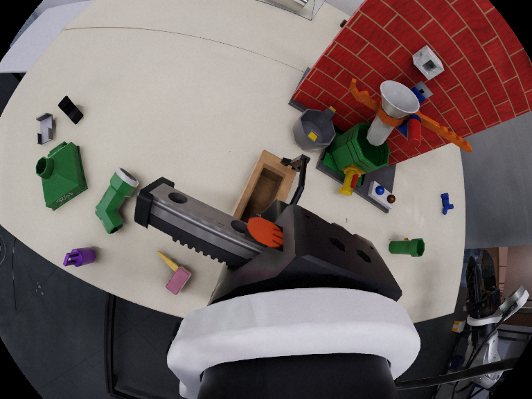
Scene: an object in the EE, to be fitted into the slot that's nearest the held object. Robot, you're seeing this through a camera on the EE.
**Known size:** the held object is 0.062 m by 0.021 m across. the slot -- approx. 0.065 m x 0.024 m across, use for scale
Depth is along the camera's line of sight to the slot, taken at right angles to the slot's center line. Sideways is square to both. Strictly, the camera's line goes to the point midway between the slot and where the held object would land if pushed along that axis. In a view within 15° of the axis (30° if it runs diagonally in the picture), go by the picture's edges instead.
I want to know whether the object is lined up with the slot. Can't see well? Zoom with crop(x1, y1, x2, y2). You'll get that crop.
crop(210, 120, 370, 280)
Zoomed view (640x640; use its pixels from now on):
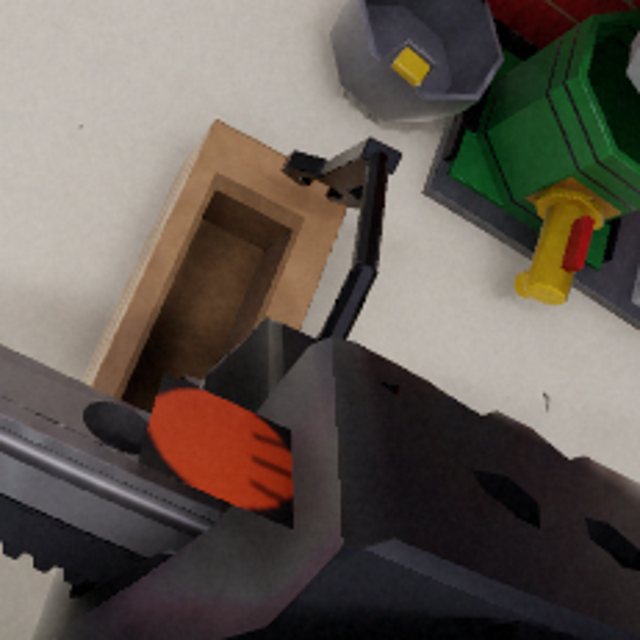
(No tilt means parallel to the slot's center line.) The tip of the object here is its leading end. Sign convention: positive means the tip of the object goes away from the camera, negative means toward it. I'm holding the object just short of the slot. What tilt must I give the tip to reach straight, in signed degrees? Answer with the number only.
-16
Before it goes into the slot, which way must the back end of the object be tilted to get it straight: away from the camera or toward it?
The back end must be tilted 16° away from the camera.
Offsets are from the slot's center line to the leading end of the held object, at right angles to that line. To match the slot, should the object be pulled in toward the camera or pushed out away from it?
Pulled in
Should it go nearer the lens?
Yes
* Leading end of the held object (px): (267, 290)
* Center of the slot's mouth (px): (207, 318)
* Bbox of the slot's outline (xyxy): [113, 189, 293, 454]
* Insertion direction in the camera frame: [-0.29, 0.15, 0.95]
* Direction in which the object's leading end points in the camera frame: [-0.10, -0.06, 0.99]
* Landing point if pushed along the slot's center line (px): (249, 299)
